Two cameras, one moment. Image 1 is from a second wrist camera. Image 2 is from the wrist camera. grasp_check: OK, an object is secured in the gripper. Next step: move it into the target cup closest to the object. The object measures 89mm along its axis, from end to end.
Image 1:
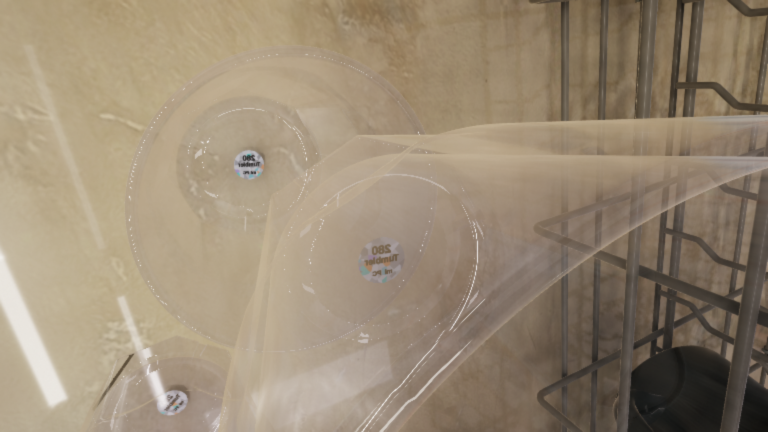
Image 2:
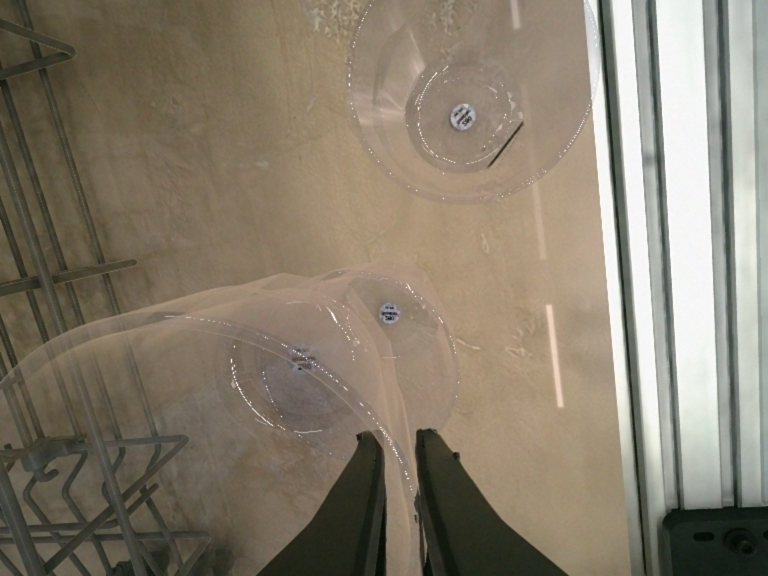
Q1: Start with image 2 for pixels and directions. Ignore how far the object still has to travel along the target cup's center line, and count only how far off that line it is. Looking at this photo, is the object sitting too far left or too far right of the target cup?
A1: It's sitting too far left.

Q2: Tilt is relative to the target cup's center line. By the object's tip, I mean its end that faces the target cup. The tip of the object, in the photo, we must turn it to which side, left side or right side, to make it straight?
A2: right

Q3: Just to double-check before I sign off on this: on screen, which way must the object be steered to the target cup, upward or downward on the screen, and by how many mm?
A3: Downward, 10.6 mm

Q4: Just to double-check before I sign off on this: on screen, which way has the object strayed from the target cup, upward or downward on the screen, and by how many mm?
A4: Upward, 10.6 mm

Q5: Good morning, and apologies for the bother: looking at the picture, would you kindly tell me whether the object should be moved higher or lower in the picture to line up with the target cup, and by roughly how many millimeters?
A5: Lower, by 10.6 mm
